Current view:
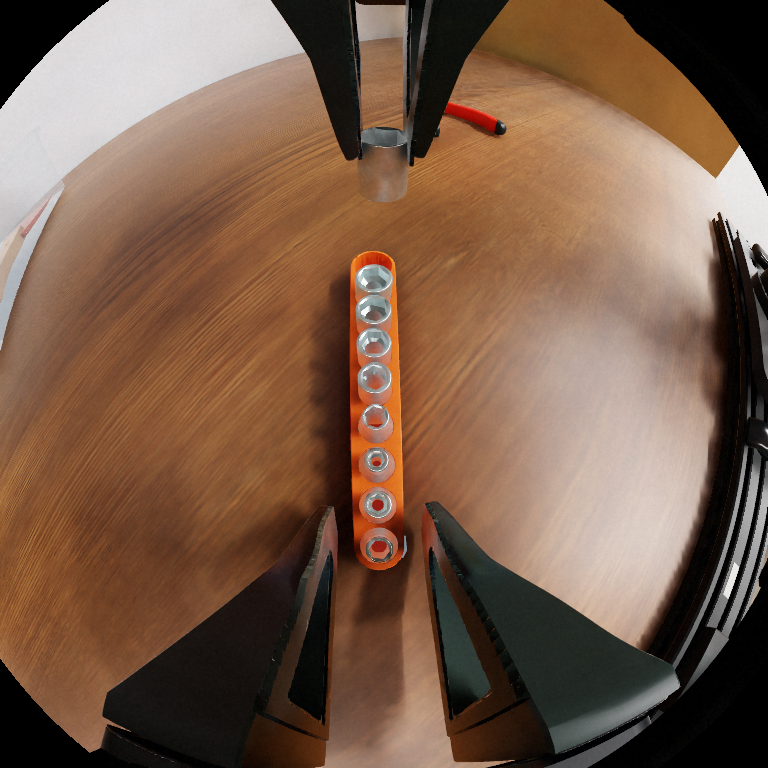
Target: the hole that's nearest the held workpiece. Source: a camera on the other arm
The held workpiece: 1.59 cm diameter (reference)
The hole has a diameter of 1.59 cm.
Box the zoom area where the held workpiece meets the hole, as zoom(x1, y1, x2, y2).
zoom(250, 100, 510, 360)
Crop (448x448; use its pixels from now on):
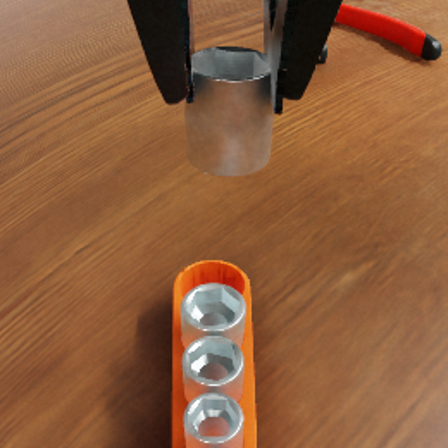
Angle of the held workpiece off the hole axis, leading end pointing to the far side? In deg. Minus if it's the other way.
0
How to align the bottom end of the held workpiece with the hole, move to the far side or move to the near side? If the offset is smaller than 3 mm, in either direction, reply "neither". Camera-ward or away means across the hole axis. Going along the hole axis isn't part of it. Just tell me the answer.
neither
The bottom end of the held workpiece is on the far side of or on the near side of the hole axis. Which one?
near side
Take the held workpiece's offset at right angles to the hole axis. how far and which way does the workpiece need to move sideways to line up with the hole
3.2 mm left
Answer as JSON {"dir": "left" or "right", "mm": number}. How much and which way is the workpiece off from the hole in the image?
{"dir": "right", "mm": 3.2}
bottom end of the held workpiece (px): (228, 155)
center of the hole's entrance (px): (211, 284)
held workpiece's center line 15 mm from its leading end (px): (230, 88)
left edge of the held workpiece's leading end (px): (186, 155)
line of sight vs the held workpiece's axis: 56 deg
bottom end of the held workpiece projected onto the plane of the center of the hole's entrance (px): (224, 291)
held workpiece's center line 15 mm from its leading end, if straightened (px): (229, 88)
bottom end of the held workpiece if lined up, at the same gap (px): (211, 149)
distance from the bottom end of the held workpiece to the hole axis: 3.9 mm
